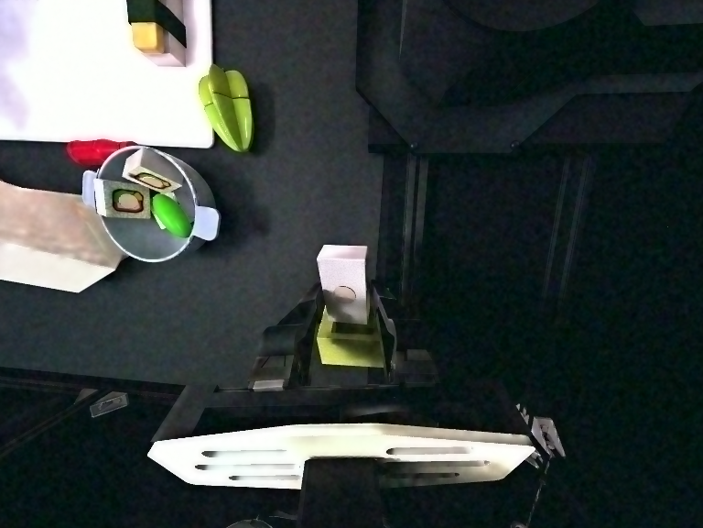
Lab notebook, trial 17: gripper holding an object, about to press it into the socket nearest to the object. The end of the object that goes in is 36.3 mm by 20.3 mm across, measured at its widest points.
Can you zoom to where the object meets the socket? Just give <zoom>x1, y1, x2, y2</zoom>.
<zoom>280, 240, 410, 370</zoom>
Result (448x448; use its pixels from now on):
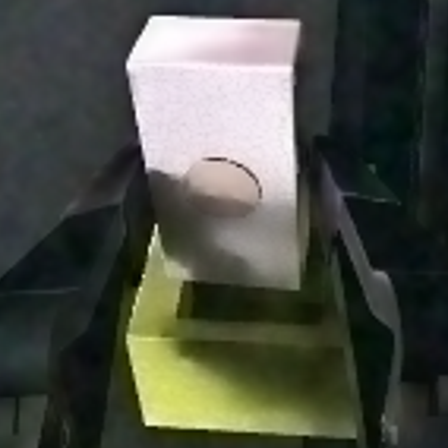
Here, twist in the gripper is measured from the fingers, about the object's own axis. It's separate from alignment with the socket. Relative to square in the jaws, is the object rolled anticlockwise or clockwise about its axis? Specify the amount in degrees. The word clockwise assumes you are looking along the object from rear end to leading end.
10° clockwise
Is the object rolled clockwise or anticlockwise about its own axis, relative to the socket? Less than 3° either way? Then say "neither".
Clockwise
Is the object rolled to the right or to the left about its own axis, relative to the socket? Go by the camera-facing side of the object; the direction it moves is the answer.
Left
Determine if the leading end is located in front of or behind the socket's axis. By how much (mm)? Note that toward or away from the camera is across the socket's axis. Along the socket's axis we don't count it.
10.0 mm behind
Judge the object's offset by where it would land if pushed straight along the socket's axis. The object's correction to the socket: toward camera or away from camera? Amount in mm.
Toward camera, 10.0 mm.
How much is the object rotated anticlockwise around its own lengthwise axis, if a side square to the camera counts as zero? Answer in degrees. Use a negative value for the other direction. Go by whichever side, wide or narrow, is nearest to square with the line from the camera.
-15
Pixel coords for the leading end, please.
(239, 257)
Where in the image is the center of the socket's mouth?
(251, 288)
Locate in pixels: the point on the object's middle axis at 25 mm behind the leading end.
(232, 189)
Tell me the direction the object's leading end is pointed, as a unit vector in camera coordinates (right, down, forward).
[0.07, 0.82, 0.57]
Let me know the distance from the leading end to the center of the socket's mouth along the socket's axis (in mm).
1.4
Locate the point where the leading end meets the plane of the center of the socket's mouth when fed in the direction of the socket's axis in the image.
(239, 260)
